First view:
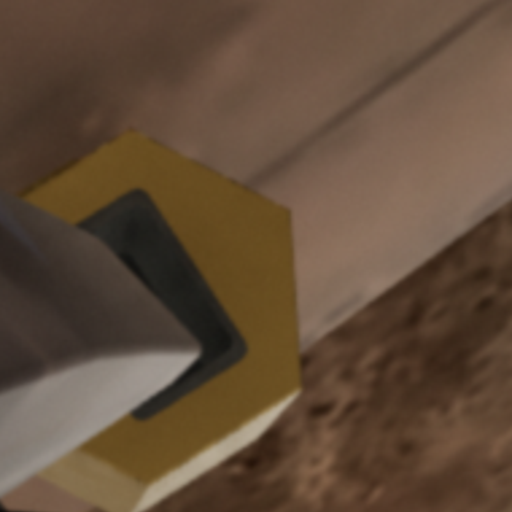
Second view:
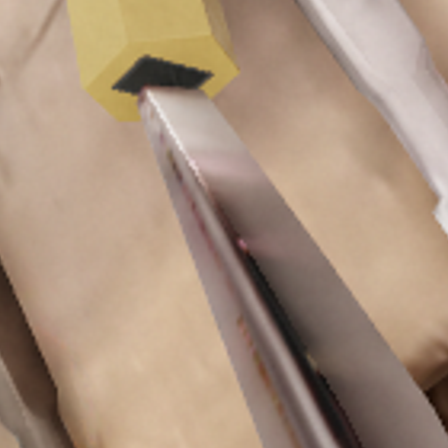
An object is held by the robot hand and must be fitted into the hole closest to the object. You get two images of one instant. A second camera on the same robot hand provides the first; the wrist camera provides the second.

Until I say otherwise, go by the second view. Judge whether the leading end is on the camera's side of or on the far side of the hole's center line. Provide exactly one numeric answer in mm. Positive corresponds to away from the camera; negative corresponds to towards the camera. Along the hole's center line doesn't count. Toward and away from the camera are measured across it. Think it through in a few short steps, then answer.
Leading end at (169, 94), hole at (163, 81)
Gap along the axis ≈ 4.9 mm
Pushed straight in, it lands at (164, 75)
Its miss has a component of 4.7 px towards the camera
Scale that way ≈ 2.58 px/mm
Offset = 4.7 / 2.58 = 1.8 mm
Answer: -1.8
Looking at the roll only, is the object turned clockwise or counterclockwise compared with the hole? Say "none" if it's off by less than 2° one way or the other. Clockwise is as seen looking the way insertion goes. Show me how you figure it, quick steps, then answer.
Across its leading end, its midline runs from (137, 91) to (200, 97)
Matched to the hole, that would run from (140, 86) to (197, 102)
So it's rolled about 11° counterclockwise
Answer: Counterclockwise
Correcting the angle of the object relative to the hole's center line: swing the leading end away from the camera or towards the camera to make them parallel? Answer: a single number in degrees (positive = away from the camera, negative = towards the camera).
-15
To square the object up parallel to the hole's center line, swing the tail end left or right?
Left
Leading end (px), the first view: (131, 311)
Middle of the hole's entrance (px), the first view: (139, 303)
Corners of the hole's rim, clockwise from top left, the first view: (43, 260), (141, 200), (236, 345), (138, 408)
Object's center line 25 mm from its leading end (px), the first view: (80, 323)
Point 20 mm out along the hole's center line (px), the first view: (153, 264)
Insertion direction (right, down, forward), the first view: [-0.01, 0.23, 0.97]
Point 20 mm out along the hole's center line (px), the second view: (182, 161)
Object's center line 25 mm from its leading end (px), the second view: (211, 174)
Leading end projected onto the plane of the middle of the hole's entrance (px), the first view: (129, 319)
